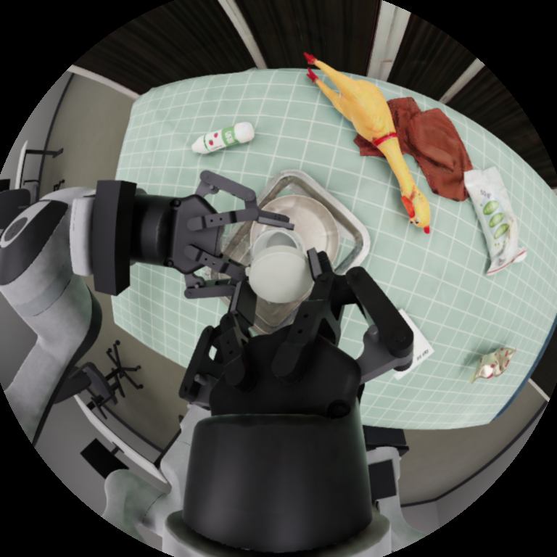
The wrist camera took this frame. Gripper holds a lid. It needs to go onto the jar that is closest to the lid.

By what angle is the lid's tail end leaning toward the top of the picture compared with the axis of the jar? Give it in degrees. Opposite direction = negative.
-23.7

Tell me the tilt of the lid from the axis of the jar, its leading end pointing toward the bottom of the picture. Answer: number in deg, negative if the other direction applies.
-23.7

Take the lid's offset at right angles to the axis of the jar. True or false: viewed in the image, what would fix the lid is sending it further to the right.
False

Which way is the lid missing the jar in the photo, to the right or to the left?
It's missing it to the right.

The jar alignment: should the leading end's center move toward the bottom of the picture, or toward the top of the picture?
Up

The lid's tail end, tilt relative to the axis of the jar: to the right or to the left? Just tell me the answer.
Right

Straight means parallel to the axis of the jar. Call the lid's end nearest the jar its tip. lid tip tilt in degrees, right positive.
-12.1
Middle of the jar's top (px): [275, 254]
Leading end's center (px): [278, 272]
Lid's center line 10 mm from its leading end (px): [278, 279]
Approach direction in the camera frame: [0.23, -0.24, 0.94]
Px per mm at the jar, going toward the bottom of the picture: 1.1
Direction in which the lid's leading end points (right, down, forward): [0.00, -0.61, 0.79]
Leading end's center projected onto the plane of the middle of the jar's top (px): [281, 268]
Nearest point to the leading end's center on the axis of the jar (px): [271, 256]
